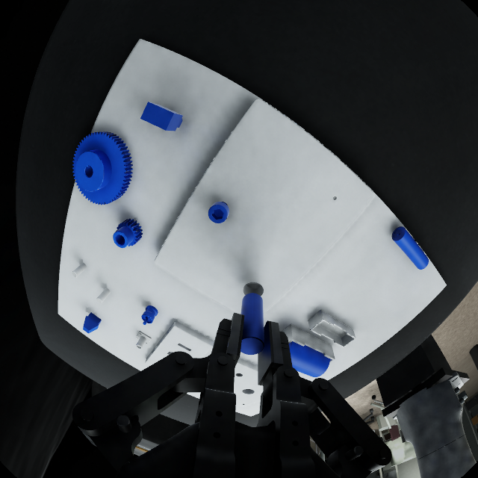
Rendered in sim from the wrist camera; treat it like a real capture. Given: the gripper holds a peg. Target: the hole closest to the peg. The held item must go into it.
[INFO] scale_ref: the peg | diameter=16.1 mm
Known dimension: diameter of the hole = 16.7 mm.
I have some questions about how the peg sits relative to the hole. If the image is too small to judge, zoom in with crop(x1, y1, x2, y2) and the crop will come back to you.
crop(190, 250, 320, 380)
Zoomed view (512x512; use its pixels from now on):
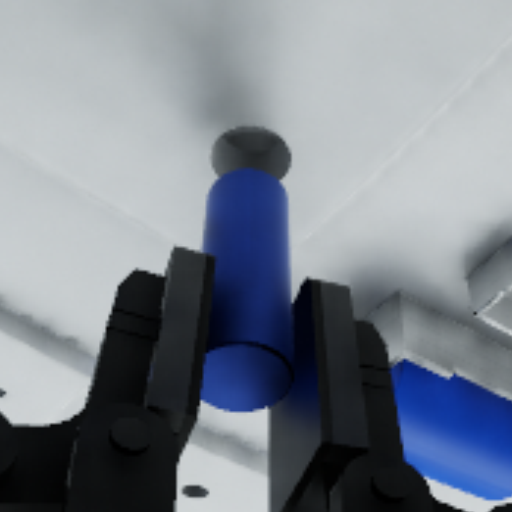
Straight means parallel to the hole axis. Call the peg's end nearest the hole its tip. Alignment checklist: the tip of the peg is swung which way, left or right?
left
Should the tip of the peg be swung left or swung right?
It should be swung right.
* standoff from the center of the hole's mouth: 13.5 mm
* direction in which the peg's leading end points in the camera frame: [0.07, -0.32, 0.95]
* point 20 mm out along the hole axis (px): [245, 222]
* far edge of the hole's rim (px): [247, 189]
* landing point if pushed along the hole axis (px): [250, 159]
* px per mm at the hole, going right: 4.8
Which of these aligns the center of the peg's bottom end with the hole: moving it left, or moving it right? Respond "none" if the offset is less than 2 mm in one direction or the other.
none
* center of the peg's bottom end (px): [247, 201]
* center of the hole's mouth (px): [250, 158]
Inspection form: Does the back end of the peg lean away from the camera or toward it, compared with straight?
The back end leans 6° toward the camera.
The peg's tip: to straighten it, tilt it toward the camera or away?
Toward, by 6°.
